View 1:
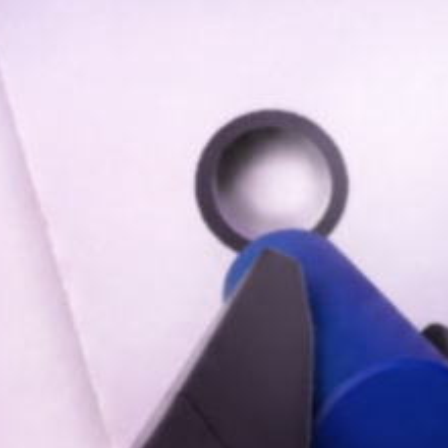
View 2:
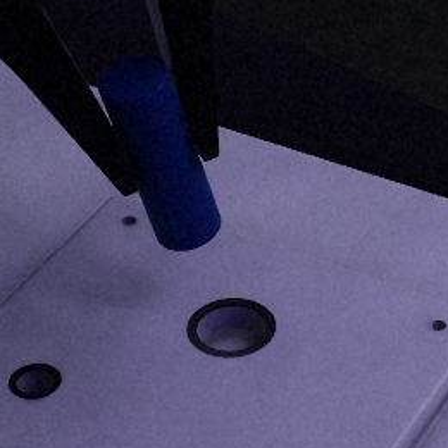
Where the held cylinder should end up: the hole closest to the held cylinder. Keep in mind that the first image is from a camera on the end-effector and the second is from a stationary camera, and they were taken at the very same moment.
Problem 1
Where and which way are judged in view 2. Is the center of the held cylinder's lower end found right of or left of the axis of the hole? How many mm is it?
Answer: Left, 8 mm

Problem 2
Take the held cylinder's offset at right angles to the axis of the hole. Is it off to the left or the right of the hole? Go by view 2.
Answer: left

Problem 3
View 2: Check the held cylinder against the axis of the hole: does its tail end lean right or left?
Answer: Left

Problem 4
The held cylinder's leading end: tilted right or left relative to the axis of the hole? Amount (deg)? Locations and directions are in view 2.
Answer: Right, 11.3 degrees

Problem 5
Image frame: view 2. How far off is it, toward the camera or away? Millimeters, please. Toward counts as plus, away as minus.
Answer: -5 mm

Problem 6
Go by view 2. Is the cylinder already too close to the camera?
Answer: No

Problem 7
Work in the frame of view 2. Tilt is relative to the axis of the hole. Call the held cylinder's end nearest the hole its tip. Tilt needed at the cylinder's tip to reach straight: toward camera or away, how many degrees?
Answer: Toward, 5.5°

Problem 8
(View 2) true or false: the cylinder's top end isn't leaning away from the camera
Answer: true
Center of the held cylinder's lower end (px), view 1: (288, 292)
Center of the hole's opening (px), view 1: (271, 185)
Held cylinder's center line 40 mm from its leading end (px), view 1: (373, 413)
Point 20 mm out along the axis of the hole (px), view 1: (266, 206)
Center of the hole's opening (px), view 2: (231, 327)
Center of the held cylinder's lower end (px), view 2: (189, 227)
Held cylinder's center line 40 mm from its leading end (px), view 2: (143, 106)
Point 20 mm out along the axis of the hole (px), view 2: (227, 265)
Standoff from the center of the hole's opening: 28 mm
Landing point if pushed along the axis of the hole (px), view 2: (196, 316)
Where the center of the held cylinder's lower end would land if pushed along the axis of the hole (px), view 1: (292, 249)

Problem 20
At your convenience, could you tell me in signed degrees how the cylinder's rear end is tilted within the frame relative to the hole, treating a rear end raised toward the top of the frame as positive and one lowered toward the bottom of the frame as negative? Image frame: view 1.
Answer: -3.5°

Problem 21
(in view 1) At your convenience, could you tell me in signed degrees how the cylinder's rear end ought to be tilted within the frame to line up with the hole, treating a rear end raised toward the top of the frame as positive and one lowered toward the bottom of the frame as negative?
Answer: +3.5°
